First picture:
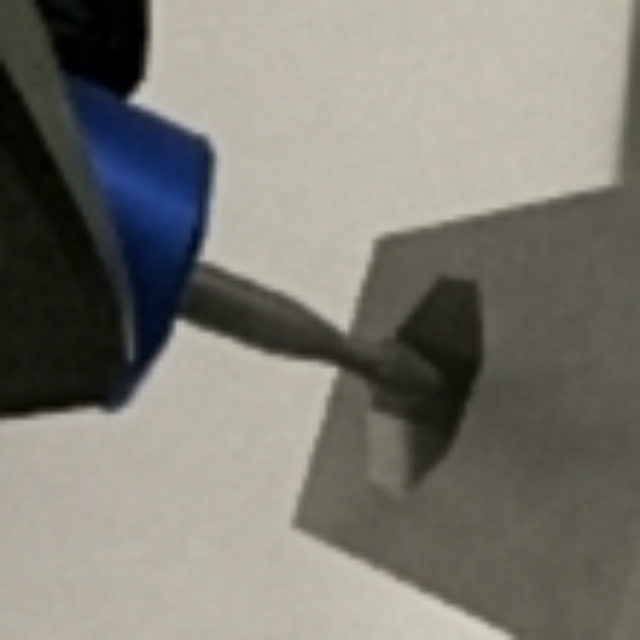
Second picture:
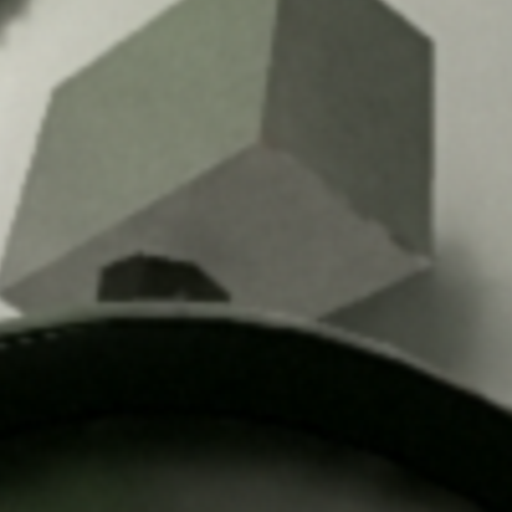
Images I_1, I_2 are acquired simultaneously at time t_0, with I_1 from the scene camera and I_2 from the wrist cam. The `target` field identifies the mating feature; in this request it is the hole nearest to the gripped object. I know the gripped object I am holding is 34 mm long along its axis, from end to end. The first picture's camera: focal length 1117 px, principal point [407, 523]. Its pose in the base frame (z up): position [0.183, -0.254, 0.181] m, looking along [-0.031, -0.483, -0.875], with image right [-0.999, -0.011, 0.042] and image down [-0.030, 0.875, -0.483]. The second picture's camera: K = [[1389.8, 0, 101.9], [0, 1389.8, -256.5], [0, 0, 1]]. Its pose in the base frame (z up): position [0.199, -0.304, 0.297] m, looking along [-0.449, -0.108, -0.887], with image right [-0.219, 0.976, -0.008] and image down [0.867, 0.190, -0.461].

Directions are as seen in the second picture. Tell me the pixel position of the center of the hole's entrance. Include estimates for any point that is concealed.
[162, 298]

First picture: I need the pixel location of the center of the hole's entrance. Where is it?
[421, 385]

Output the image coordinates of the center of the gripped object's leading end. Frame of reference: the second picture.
[184, 293]

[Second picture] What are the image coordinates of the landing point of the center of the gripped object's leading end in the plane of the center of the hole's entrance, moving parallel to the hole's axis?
[185, 286]

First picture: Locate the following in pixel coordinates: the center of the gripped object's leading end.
[434, 386]

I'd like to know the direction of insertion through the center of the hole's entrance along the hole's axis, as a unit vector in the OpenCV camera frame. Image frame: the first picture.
[0.87, 0.25, 0.43]

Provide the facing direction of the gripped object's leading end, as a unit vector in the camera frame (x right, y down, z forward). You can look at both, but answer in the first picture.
[0.86, 0.28, 0.43]

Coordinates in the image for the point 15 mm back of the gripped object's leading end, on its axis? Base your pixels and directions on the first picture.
[233, 307]

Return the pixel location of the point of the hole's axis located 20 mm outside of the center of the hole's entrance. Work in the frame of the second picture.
[133, 457]

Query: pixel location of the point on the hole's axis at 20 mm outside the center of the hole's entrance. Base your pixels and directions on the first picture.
[155, 293]

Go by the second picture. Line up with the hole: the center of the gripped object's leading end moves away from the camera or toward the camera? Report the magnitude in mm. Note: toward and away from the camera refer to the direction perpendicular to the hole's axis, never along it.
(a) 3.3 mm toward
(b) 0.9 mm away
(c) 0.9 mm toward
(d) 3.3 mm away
d

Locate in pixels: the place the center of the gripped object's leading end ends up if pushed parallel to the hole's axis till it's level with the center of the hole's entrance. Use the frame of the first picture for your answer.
[445, 390]

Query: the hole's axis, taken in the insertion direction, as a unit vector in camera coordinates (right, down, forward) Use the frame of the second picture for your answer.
[0.20, -0.56, 0.80]
